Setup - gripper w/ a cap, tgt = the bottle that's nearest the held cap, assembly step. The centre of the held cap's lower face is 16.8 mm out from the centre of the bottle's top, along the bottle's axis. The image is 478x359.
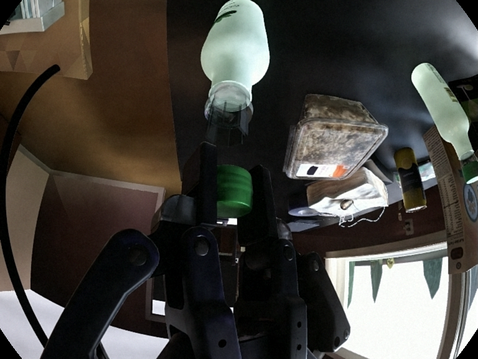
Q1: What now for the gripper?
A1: Swing the cap's rear end 3° left and 5° away from the camera, pivoting on its leading end. Shift the cap 2 mm left and 11 mm towards the camera. Then push it straight on.
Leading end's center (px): (225, 177)
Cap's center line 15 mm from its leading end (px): (225, 206)
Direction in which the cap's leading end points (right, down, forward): [-0.01, -0.89, 0.47]
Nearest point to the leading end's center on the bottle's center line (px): (222, 167)
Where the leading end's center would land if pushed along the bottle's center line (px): (228, 148)
